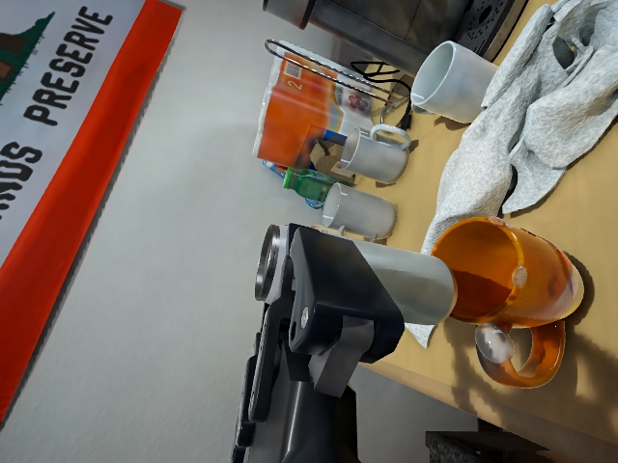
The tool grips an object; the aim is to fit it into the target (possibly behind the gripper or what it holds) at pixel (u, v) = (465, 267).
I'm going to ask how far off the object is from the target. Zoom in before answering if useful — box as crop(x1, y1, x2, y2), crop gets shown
crop(180, 93, 550, 463)
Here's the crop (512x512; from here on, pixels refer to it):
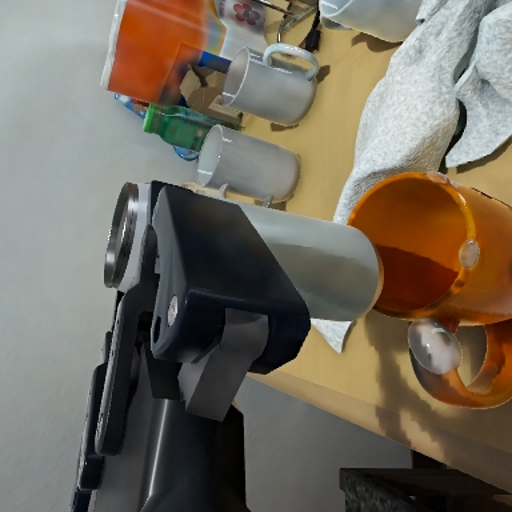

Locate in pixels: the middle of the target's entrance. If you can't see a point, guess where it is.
[395, 241]

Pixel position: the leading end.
[352, 274]

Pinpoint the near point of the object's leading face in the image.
[385, 283]

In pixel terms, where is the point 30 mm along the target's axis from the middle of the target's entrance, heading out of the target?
[353, 231]

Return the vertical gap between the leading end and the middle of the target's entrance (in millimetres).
11 mm

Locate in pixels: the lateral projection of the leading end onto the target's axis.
[380, 238]

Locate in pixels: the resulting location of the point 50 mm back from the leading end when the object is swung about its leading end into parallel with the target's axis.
[283, 259]

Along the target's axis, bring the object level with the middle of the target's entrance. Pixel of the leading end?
[367, 276]

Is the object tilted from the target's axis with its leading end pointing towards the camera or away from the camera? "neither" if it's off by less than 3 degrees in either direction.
neither

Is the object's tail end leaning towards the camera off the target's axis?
Yes

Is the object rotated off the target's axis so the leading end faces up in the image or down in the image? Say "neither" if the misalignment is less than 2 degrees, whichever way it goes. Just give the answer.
neither

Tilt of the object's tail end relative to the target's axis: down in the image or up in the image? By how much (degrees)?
Down, 1 degree

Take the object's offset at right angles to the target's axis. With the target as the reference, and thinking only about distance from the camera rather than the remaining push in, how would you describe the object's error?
Further from the camera than the target

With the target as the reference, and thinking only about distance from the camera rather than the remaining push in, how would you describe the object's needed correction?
Closer to the camera
